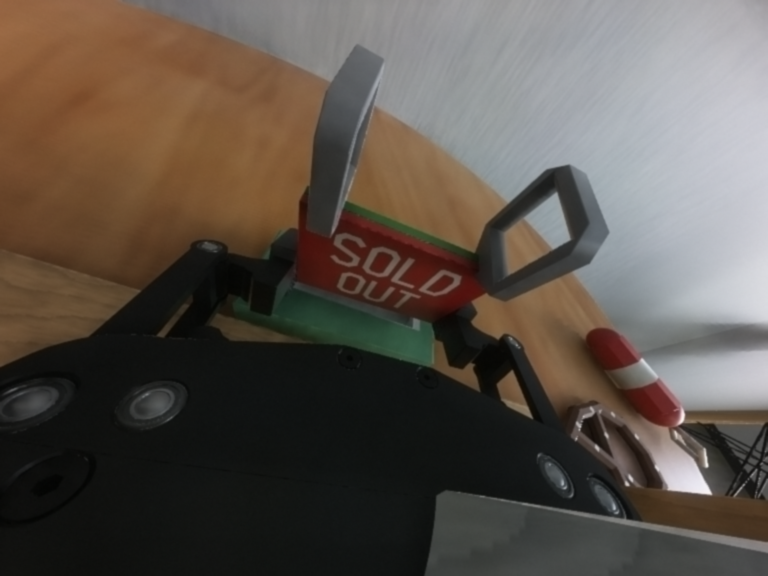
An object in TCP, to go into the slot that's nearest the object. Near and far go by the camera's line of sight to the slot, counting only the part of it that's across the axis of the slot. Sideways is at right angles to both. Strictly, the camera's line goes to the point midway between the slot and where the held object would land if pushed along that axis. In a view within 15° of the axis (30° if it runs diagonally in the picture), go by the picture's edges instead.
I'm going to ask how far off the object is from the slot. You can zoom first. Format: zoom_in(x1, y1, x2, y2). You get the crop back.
zoom_in(180, 10, 520, 350)
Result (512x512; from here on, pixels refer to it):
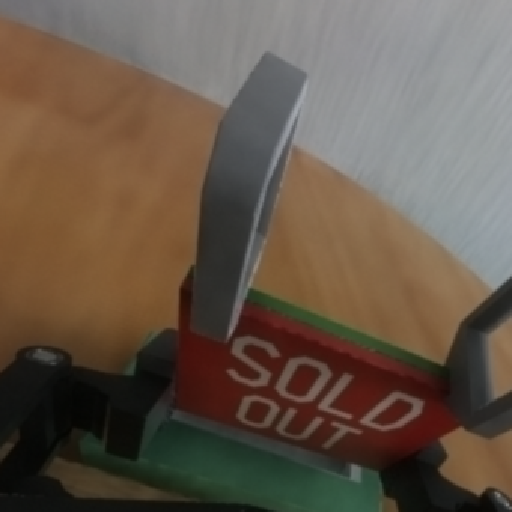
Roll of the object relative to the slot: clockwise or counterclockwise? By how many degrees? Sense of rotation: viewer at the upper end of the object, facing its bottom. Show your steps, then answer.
Across its bottom, its midline runs from (179, 399) to (378, 462)
Matched to the slot, that would run from (180, 397) to (378, 464)
So it's rolled about 1° counterclockwise
Answer: Counterclockwise, 1°
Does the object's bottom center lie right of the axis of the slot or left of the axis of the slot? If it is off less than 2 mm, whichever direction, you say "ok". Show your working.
Bottom at (285, 433), slot at (262, 438)
Gap along the axis ≈ 8.3 mm
Pushed straight in, it lands at (275, 447)
Its miss has a component of 15.8 px right
Scale that way ≈ 3.43 px/mm
Offset = 15.8 / 3.43 = 4.6 mm
Answer: Right
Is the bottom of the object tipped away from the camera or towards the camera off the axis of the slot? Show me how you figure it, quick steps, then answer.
If it were straight, the object would be seen about 37° from end-on
It's seen about 28° from end-on
Its upper end leans 37 - 28 = 9° towards the camera, so its bottom points away from the camera
Answer: Away
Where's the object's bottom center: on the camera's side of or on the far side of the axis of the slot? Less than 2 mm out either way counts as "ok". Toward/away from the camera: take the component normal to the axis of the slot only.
ok
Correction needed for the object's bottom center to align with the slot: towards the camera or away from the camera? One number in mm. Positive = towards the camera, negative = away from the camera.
-0.1
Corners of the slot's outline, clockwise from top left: (165, 394), (351, 460), (350, 478), (156, 412)
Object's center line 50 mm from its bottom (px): (379, 310)
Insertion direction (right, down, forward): [-0.39, 0.53, 0.75]
